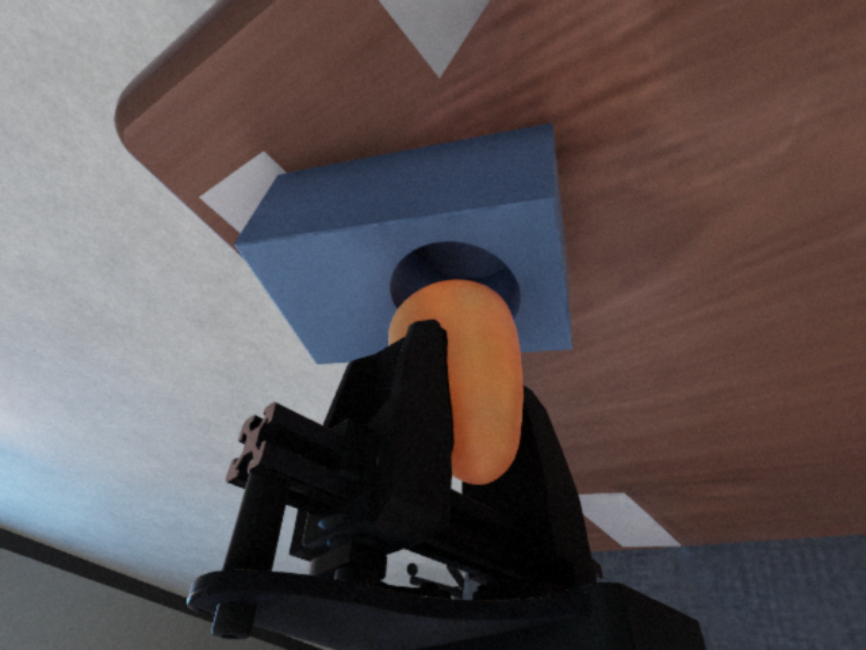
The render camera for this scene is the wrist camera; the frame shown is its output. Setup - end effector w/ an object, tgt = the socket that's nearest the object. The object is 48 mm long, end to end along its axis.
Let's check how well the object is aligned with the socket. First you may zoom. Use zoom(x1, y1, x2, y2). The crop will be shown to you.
zoom(300, 180, 650, 530)
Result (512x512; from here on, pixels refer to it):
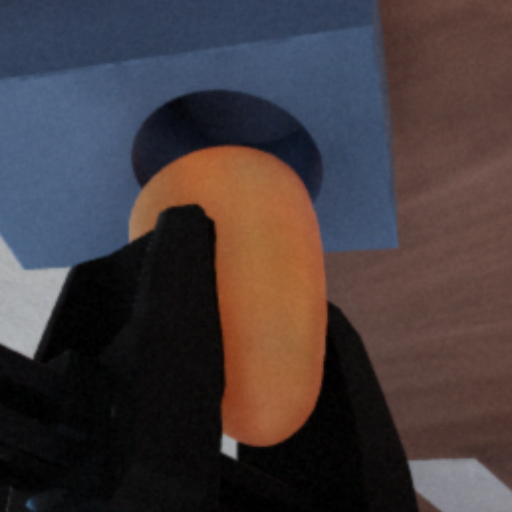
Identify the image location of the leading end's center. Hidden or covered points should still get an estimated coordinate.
(220, 219)
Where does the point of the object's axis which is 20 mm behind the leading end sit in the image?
(237, 296)
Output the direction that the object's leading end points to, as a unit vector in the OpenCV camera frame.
[-0.12, -0.65, 0.75]
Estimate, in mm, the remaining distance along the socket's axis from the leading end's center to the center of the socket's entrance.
9.3 mm
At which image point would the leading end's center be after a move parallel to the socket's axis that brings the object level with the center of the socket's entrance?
(226, 185)
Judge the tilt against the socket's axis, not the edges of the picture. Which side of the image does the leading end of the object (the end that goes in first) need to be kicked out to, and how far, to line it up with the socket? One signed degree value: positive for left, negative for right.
-14.3°
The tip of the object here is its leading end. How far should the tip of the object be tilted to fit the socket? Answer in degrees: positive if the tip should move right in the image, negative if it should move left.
+14.3°
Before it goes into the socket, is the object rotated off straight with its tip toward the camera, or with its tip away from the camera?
It's rotated with its tip away from the camera.
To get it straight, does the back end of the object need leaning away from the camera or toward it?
Away from the camera
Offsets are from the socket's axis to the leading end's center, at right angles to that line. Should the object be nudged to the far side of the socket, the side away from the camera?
No
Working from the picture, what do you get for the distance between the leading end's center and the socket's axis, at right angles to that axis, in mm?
4.8 mm
